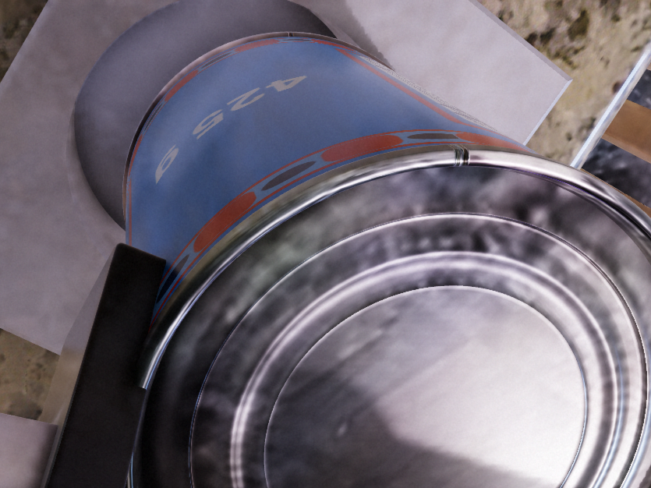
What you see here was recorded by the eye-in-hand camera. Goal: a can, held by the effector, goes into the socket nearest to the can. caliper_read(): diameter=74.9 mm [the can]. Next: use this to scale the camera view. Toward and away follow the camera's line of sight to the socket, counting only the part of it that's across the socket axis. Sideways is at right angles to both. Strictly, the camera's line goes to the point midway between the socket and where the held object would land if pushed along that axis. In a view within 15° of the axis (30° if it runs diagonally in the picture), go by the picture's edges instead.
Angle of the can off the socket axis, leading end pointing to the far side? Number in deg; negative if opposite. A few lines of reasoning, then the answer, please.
Leading end at (290, 198)
50 mm back along its center line: (334, 274)
If it were straight, that would be at (335, 278)
The difference has a component of 3.4 px to the near side
At about 4.96 px/mm, that's 3.4 / 4.96 = 0.7 mm
Its rear end leans asin(0.7 / 50) = 1° that way, so its leading end points to the far side
Answer: 1
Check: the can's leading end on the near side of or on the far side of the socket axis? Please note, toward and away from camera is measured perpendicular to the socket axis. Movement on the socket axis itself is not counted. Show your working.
Leading end at (290, 198), socket at (241, 166)
Gap along the axis ≈ 4.6 mm
Pushed straight in, it lands at (287, 192)
Its miss has a component of 44.0 px to the far side
Scale that way ≈ 4.14 px/mm
Offset = 44.0 / 4.14 = 10.6 mm
Answer: Far side
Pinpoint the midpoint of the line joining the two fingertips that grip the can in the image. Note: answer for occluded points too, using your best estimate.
(377, 352)
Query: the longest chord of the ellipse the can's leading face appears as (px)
323 px
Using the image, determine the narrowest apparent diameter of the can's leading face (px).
309 px
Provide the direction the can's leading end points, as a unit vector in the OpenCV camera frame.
[-0.26, -0.38, 0.89]
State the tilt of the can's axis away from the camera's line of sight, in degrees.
19°
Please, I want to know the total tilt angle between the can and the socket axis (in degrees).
1°
